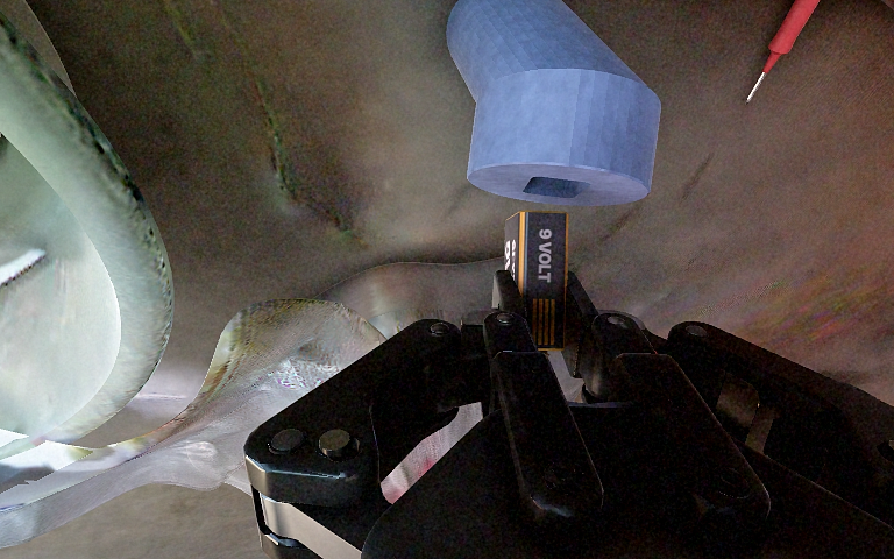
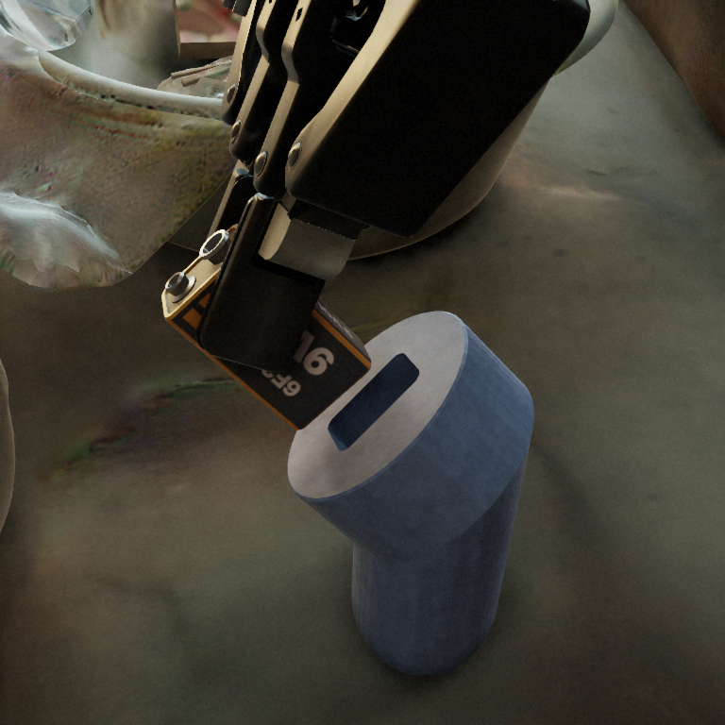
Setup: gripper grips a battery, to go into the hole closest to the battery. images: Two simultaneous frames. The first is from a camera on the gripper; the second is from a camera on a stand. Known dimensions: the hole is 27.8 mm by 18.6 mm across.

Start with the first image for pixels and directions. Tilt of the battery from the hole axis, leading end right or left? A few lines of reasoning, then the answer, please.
Leading end at [535, 216]
30 mm back along its center line: [533, 302]
If it were straight, that would be at [523, 301]
The difference has a component of 9.1 px right
At about 2.91 px/mm, that's 9.1 / 2.91 = 3.1 mm
Its rear end leans asin(3.1 / 30) = 6° that way, so its leading end points left
So: Left
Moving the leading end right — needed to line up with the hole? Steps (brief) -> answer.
Leading end at [535, 216], hole at [554, 188]
Gap along the axis ≈ 9.4 mm
Pushed straight in, it lands at [538, 189]
Its miss has a component of 15.4 px left
Scale that way ≈ 2.96 px/mm
Offset = 15.4 / 2.96 = 5.2 mm
So: Yes
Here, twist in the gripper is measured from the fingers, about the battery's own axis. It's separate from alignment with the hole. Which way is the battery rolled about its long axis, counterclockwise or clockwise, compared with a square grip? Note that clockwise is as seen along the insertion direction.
Clockwise
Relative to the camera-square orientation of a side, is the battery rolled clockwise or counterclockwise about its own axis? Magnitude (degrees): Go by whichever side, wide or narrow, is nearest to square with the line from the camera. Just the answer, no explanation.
Clockwise, 15 deg
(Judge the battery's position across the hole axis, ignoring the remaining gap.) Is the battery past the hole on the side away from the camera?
Yes
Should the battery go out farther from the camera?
No
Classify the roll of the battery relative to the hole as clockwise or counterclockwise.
Clockwise
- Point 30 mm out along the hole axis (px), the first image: [542, 276]
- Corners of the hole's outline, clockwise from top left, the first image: [533, 175], [593, 183], [572, 198], [521, 192]
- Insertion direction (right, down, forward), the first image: [0.13, -0.99, 0.00]
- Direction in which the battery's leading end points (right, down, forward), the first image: [0.03, -1.00, 0.01]
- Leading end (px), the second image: [329, 385]
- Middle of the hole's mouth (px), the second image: [372, 400]
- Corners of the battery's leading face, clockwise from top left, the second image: [285, 401], [359, 336], [375, 367], [297, 436]
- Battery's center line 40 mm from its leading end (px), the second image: [217, 283]
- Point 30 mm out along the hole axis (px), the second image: [288, 323]
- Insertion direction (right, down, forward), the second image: [0.67, 0.63, 0.40]
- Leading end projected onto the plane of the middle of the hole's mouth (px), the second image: [354, 407]
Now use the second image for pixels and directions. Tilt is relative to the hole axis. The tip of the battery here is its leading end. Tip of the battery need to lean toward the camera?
Yes
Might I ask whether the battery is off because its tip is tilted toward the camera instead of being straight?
No
